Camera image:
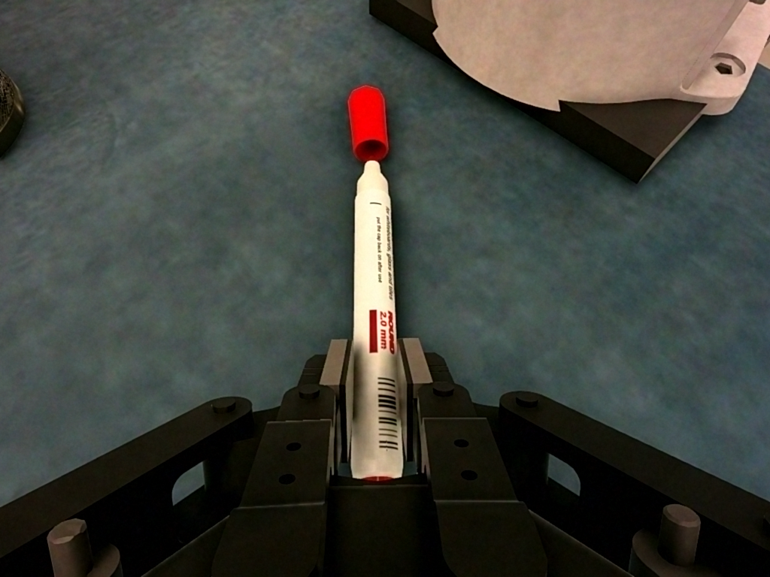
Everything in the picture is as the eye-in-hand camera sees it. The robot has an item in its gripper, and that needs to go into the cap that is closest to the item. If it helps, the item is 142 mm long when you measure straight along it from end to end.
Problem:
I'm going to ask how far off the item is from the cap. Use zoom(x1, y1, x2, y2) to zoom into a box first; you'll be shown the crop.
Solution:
zoom(330, 110, 430, 210)
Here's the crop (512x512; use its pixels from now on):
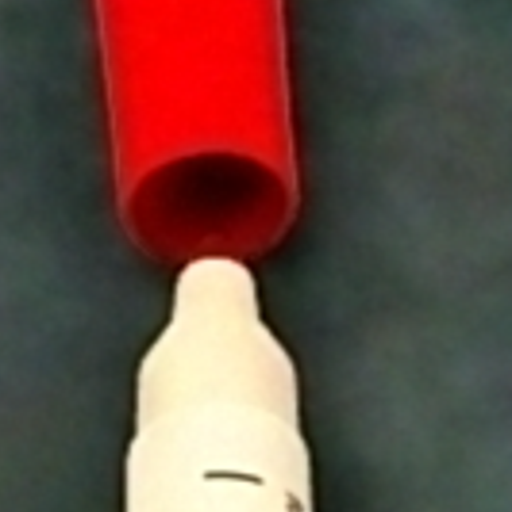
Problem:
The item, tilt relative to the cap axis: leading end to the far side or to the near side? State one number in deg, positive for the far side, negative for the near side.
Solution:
+5
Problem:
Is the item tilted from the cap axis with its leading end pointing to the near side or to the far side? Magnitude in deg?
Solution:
5° to the far side
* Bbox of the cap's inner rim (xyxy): [133, 153, 285, 262]
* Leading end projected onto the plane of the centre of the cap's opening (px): (211, 207)
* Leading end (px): (214, 238)
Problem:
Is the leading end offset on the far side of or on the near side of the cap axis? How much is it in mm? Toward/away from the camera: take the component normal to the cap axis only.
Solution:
0.2 mm to the near side
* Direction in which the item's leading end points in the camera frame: [-0.03, -0.84, 0.54]
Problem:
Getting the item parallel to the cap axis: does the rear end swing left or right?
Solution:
Right
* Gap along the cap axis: 3.5 mm
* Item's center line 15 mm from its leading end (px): (216, 363)
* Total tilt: 6°
